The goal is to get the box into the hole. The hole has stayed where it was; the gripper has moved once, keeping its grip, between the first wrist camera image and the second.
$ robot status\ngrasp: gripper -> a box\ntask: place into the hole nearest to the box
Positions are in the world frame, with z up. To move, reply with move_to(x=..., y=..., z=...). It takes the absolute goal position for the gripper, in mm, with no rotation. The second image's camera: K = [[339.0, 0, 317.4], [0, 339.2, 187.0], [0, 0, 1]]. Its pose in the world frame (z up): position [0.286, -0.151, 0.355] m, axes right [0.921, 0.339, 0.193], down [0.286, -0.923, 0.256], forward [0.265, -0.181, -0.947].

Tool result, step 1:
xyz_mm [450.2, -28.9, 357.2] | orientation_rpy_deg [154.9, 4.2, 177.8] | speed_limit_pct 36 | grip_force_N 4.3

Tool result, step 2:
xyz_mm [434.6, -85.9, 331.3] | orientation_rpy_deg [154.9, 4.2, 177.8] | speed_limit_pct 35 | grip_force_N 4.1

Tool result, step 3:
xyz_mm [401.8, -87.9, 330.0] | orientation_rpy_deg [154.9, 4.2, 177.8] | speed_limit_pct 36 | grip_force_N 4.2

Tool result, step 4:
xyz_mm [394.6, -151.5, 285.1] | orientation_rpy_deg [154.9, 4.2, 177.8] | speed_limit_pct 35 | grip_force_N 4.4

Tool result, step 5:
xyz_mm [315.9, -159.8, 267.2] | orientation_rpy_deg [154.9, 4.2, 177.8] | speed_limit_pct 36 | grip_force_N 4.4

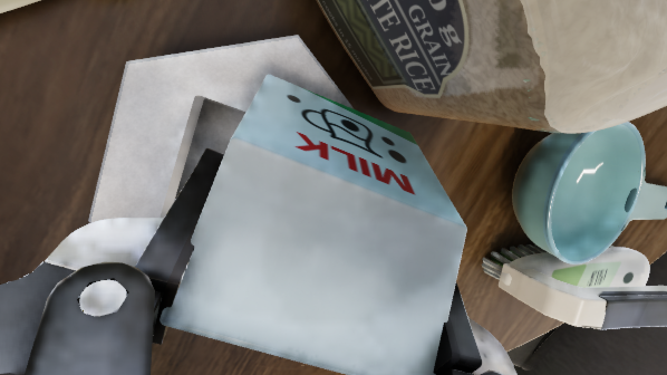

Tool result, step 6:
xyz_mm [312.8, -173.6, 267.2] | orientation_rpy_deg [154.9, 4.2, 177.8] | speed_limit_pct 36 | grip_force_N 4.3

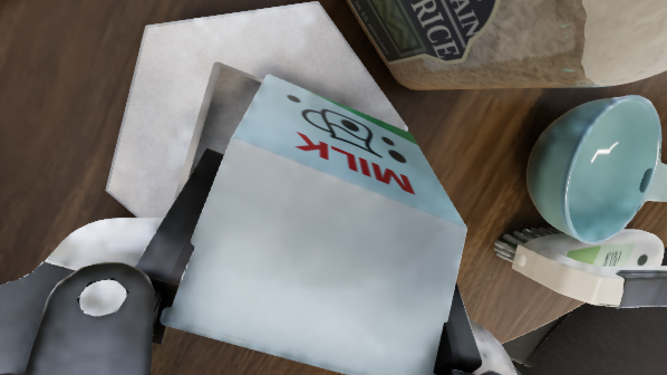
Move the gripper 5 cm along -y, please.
move_to(x=312.8, y=-223.6, z=267.2)
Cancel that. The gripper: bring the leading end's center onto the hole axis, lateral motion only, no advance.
move_to(x=297.5, y=-178.5, z=267.2)
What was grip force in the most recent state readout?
4.3 N
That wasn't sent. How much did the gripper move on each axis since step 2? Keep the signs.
[-121.8, -87.7, -64.1]
